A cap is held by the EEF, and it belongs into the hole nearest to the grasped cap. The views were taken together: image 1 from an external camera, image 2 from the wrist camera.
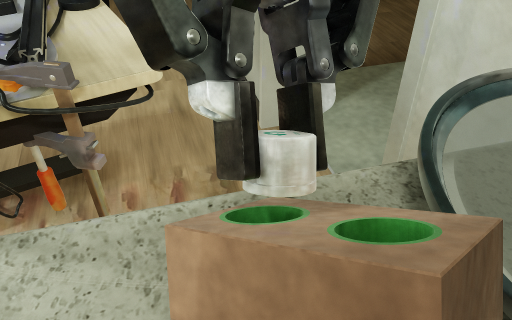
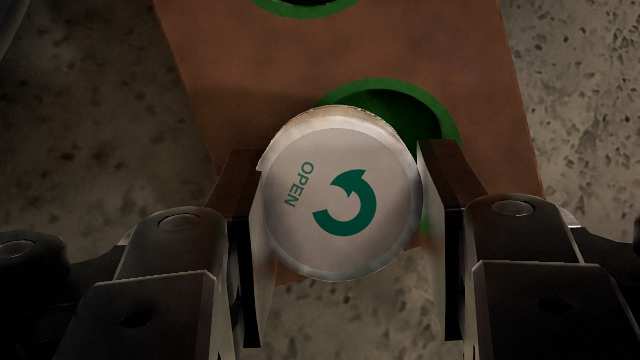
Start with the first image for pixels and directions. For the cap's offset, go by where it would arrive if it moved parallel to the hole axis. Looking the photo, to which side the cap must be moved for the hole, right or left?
Left
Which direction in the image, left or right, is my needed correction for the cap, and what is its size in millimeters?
Left, 6.5 mm
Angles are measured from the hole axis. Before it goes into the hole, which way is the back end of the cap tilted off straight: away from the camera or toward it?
The back end is tilted 5° toward the camera.
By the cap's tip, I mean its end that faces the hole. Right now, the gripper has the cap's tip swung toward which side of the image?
Left
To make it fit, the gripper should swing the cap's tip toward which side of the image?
Right
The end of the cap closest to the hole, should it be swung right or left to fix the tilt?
It should be swung right.
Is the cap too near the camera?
No
